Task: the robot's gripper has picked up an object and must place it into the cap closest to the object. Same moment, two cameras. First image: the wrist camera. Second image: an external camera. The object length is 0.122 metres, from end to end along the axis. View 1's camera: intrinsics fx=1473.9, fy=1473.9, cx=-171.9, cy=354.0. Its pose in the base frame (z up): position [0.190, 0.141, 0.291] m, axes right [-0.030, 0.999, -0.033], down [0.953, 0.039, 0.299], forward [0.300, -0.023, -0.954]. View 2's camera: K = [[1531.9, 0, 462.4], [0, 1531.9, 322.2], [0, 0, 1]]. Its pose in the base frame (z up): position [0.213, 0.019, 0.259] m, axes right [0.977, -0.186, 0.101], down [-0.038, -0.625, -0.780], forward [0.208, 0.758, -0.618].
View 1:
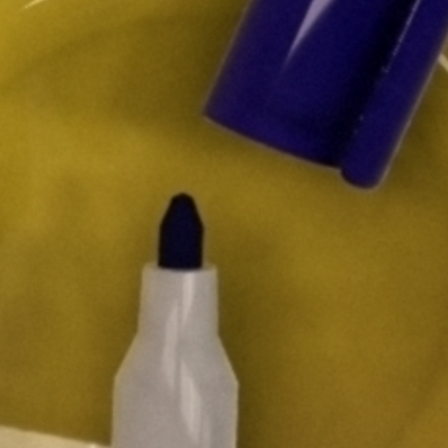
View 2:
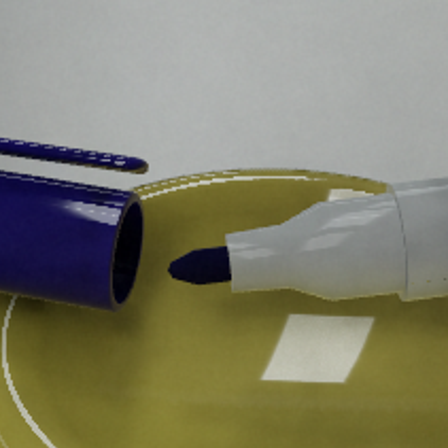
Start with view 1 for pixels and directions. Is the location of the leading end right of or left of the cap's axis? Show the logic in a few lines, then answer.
Leading end at [182, 192], cap at [272, 142]
Gap along the axis ≈ 7.2 mm
Pushed straight in, it lands at [212, 124]
Its miss has a component of 61.6 px left
Scale that way ≈ 10.2 px/mm
Offset = 61.6 / 10.2 = 6.0 mm
Answer: Left
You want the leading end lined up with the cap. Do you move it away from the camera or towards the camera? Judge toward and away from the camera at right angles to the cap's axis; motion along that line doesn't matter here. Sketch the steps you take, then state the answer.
View 1: leading end at [182, 192], cap at [272, 142]
View 2: leading end at [167, 271], cap at [127, 253]
Let g be the gap along the axis, d the offset away from view 1's camera, and s the offset to the right in view 1
s ≈ -6.0 mm
In view 1 it looks 7.7 mm out along the axis: 1.0 g - 0.08 d = 7.7
In view 2 it looks 1.3 mm across the axis (down is positive): 0.59 d - 0.81 s = 1.3
Solving: g = 7.2 mm, d = -6.0 mm
Answer: Away
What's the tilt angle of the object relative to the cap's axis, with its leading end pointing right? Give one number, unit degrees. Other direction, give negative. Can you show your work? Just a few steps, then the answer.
Leading end at [182, 192]
20 mm back along its center line: [175, 386]
If it were straight, that would be at [105, 369]
The difference has a component of 70.9 px right
At about 9.83 px/mm, that's 70.9 / 9.83 = 7.2 mm
Its back end leans asin(7.2 / 20) = 21° that way, so its leading end points left
Answer: -21
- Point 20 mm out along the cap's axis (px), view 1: [191, 318]
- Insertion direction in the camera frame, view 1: [0.33, -0.89, -0.31]
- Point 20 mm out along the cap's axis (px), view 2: [281, 279]
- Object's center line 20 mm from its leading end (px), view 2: [329, 250]
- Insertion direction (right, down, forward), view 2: [-0.99, -0.17, 0.02]
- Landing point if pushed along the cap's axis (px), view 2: [109, 261]
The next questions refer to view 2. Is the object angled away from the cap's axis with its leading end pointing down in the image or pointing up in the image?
Down
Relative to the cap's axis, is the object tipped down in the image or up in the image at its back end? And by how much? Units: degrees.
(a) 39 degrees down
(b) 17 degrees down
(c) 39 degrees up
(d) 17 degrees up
d
